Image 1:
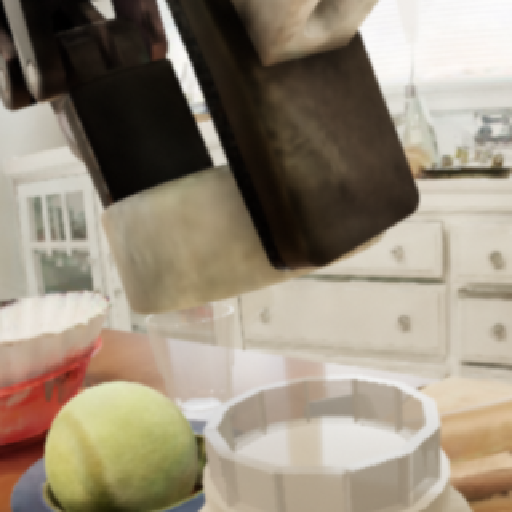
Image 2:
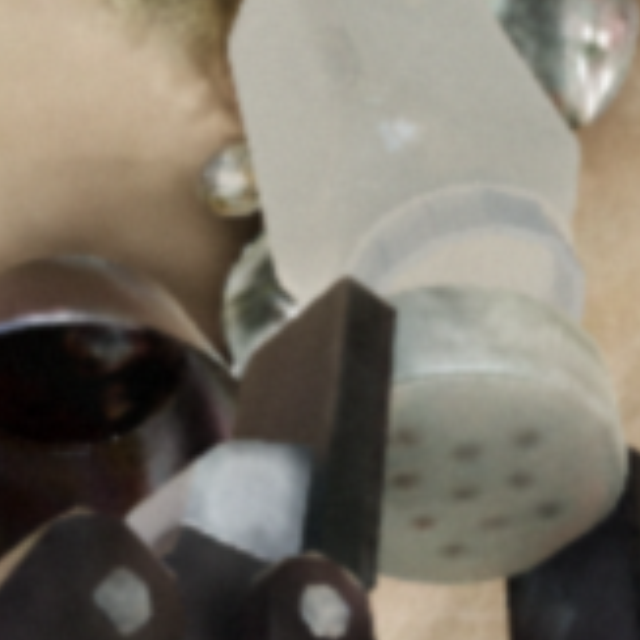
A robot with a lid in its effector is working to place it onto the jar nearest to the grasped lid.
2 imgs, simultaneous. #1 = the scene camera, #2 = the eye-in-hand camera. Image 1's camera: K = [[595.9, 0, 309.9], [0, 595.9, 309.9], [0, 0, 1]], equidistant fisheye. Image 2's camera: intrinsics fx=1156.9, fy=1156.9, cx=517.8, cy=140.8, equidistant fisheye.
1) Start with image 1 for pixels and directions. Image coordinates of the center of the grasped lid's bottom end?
(258, 272)
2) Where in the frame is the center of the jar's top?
(321, 415)
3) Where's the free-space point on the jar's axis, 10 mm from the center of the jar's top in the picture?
(317, 352)
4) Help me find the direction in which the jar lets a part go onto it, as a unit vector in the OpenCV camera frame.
[0.07, 0.97, 0.24]
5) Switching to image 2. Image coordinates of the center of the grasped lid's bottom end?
(451, 398)
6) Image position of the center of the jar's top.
(474, 320)
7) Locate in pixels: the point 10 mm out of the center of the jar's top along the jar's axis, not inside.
(494, 366)
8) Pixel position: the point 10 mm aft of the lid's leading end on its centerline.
(456, 456)
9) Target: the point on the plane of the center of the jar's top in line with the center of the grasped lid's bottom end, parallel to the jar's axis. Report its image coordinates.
(412, 295)
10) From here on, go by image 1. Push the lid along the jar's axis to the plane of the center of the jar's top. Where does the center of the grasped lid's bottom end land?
(270, 398)
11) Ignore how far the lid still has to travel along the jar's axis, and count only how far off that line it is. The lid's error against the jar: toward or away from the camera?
Away
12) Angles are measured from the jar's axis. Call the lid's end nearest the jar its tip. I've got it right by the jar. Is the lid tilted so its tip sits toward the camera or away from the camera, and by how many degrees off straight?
Tip toward the camera, 3°
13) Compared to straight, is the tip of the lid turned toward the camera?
Yes
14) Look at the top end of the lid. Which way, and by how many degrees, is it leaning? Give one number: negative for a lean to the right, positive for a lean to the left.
+12°
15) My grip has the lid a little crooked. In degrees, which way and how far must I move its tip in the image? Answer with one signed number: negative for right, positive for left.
12°
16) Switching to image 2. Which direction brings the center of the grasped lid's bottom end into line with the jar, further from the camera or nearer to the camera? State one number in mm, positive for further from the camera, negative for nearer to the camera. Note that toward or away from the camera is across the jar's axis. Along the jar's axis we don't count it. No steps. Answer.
9.3
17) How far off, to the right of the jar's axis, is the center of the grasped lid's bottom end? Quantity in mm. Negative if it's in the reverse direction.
-7.0
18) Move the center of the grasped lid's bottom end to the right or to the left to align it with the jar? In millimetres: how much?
7.0 mm right
